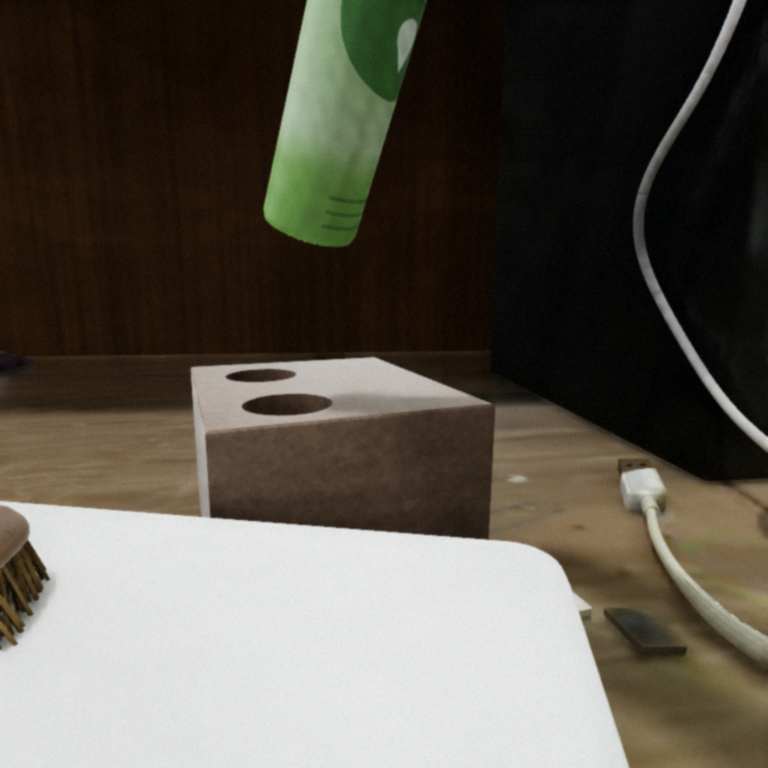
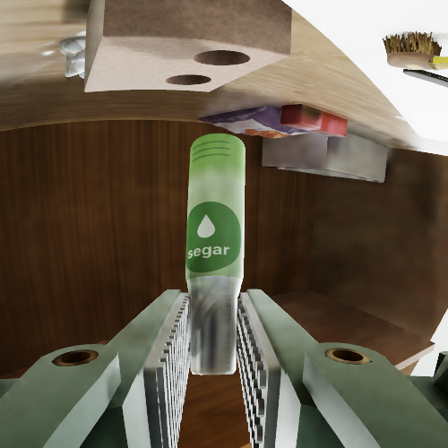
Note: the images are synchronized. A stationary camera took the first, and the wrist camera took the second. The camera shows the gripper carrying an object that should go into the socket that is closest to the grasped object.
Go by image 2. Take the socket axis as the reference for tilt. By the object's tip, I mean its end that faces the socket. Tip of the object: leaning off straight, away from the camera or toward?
Away
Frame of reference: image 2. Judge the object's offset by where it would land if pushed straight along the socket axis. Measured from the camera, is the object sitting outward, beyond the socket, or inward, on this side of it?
Inward
